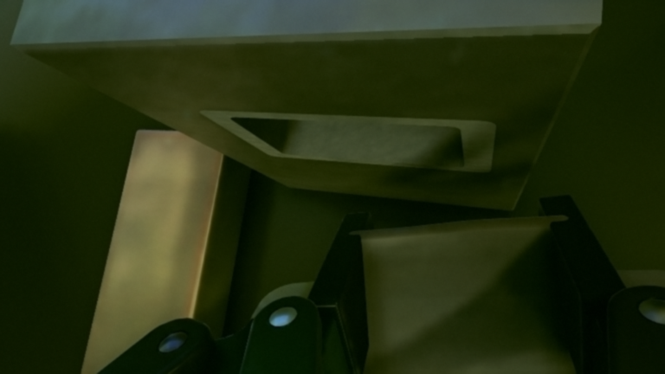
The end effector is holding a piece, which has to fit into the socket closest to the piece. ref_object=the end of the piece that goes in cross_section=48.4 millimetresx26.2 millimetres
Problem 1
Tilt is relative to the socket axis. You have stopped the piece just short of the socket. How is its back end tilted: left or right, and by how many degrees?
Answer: Right, 11°

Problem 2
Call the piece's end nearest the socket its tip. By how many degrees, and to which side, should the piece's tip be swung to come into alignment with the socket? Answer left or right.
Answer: 11 degrees, right

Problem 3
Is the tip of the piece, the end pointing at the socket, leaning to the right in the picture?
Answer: No

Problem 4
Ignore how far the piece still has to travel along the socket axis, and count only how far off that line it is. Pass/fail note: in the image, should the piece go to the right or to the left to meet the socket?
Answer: To the left

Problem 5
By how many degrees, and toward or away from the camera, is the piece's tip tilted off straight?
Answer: 3 degrees, toward the camera.

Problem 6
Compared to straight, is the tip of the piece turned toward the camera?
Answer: Yes

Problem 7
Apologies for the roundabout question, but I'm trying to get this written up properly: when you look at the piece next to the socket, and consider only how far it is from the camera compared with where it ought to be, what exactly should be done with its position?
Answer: Move it closer to the camera

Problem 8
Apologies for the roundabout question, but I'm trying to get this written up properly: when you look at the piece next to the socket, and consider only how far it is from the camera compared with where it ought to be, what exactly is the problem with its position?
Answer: It's too far from the camera
